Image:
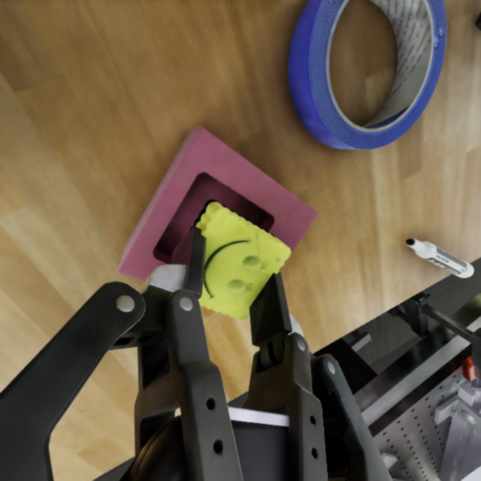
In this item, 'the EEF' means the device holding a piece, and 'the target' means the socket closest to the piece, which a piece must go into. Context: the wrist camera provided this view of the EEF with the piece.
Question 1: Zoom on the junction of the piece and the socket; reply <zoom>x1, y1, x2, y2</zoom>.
<zoom>60, 80, 320, 340</zoom>
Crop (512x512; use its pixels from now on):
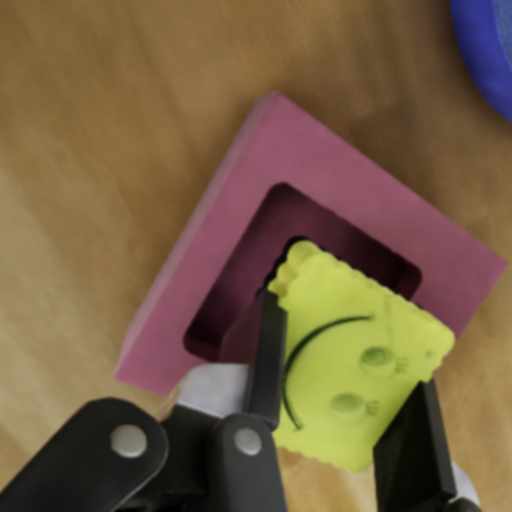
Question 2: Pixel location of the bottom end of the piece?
(320, 343)
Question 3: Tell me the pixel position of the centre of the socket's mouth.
(309, 308)
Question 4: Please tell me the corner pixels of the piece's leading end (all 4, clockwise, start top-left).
(293, 228), (427, 309), (342, 436), (201, 381)
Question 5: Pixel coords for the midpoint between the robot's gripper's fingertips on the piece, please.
(333, 351)
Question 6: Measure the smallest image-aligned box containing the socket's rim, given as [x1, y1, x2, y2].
[176, 175, 427, 414]
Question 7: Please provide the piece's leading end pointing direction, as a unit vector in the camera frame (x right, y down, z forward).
[-0.32, -0.36, 0.88]
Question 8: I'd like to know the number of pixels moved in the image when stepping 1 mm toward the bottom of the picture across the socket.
3.1
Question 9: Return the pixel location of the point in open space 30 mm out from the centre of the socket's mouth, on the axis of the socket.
(336, 349)
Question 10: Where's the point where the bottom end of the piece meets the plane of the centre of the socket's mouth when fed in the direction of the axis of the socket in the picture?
(316, 337)
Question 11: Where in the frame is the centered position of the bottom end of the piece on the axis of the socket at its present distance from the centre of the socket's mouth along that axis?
(312, 313)
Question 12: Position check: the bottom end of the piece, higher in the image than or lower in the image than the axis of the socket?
lower
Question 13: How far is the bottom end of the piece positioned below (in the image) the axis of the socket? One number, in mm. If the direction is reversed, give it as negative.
9.9
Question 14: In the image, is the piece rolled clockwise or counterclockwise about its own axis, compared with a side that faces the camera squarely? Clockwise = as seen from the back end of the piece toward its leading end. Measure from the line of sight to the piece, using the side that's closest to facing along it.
counterclockwise
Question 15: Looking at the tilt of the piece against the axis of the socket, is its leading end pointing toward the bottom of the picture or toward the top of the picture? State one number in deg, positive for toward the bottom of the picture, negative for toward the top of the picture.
-0.5
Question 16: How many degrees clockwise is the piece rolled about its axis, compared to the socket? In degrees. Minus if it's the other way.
0.0
